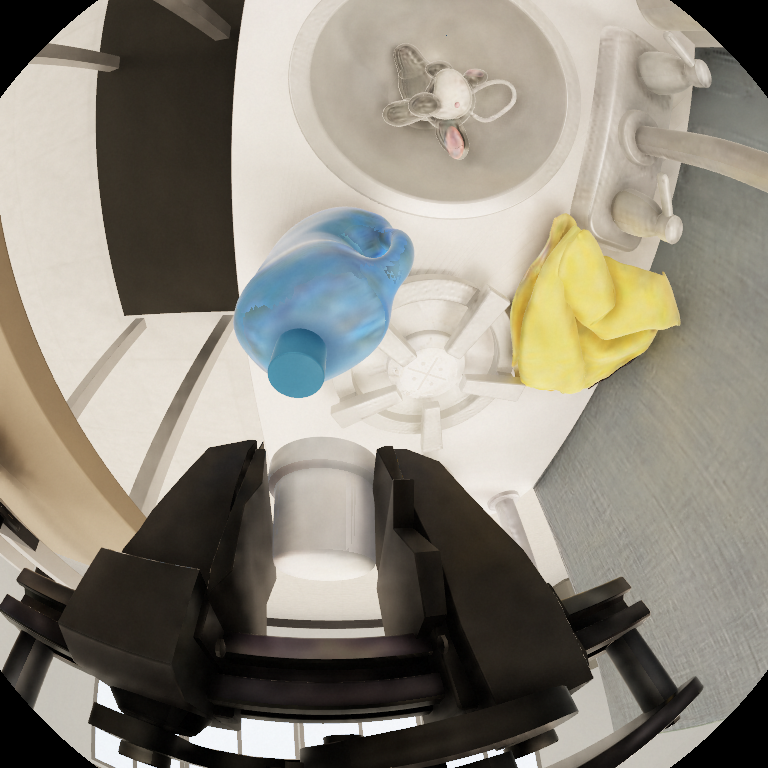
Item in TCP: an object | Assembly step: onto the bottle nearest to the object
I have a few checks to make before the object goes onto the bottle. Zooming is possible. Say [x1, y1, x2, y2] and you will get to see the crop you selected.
[150, 330, 490, 670]
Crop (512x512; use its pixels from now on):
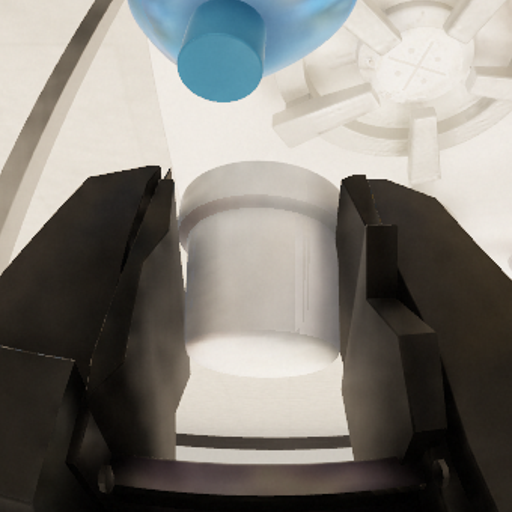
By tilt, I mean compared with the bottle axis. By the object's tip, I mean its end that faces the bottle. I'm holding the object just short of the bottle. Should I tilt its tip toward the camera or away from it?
Away from the camera.
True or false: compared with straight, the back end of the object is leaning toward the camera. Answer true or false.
false
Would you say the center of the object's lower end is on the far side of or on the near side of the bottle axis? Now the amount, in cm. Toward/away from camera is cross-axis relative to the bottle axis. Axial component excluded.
0.74 cm to the far side
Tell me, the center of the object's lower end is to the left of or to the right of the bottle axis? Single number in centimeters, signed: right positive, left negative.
0.96
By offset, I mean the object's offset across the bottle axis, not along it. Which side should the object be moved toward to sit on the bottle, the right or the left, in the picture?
left
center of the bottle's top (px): (219, 71)
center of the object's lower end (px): (264, 211)
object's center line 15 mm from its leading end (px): (262, 301)
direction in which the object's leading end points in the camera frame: [-0.08, -0.65, 0.75]
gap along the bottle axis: 2.35 cm
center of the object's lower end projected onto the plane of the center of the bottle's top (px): (268, 108)
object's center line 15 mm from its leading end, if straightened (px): (262, 300)
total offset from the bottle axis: 1.22 cm
